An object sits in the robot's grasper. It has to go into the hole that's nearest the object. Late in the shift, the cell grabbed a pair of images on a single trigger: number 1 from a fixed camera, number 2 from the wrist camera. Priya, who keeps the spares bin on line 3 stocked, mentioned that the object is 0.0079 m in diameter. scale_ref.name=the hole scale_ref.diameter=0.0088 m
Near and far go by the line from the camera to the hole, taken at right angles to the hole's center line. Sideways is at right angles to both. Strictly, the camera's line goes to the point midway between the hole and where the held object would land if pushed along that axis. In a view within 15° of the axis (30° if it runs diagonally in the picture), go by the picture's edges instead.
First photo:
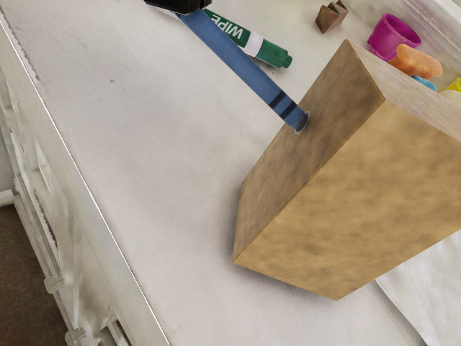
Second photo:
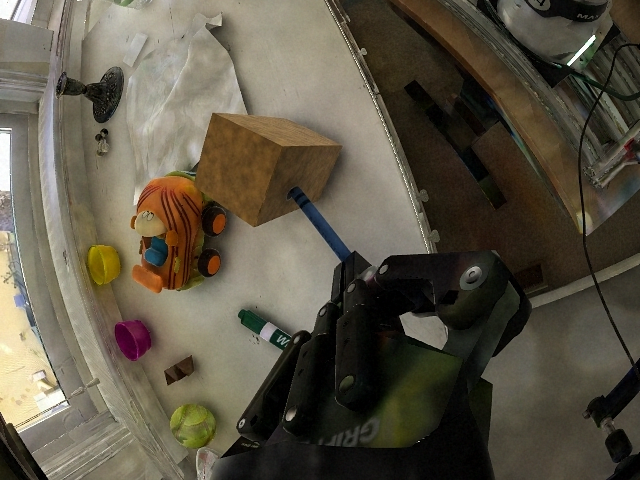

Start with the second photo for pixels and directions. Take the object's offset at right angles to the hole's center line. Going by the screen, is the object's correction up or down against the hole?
The correction is down on the screen.

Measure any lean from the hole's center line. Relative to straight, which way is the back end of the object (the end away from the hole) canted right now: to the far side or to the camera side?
Camera side

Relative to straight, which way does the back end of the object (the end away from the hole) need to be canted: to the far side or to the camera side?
Far side

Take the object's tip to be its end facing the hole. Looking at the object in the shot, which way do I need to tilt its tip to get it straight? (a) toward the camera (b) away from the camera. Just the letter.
a

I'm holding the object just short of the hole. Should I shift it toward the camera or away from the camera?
I should shift it away from the camera.

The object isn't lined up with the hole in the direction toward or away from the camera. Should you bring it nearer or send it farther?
Farther

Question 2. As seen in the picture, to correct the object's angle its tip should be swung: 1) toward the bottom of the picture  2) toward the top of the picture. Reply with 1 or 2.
1

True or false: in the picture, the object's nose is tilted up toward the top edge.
True
